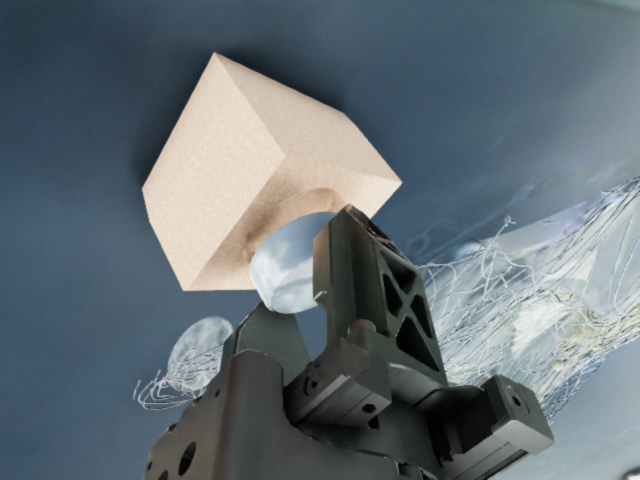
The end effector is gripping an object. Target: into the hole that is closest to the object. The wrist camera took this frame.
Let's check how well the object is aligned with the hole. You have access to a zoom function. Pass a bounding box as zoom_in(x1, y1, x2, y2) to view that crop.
zoom_in(170, 160, 380, 370)
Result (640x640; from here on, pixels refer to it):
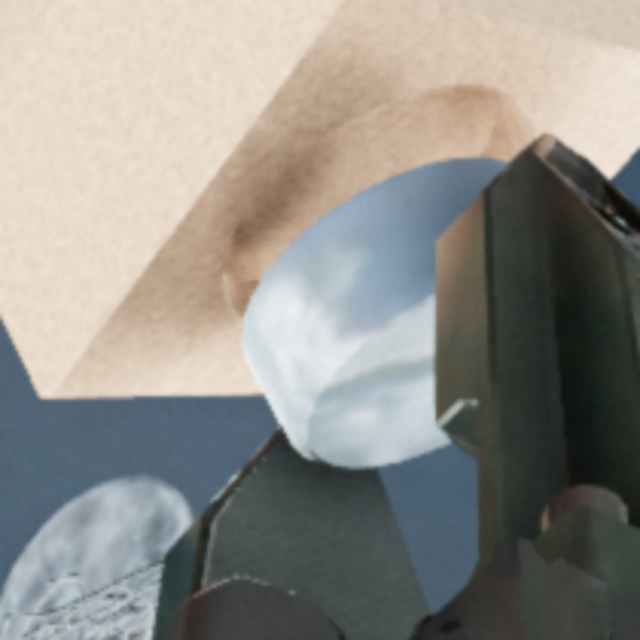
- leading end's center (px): (394, 272)
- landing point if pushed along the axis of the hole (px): (349, 203)
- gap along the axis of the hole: 10.4 mm
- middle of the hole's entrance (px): (383, 214)
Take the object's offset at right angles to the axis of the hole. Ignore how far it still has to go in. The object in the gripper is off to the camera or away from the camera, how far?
To the camera, 6.1 mm.
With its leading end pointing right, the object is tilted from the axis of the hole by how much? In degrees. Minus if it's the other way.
1
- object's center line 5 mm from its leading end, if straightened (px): (416, 307)
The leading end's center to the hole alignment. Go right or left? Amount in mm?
2.5 mm right
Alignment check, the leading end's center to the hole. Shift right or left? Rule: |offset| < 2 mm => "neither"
right
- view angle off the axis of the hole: 60°
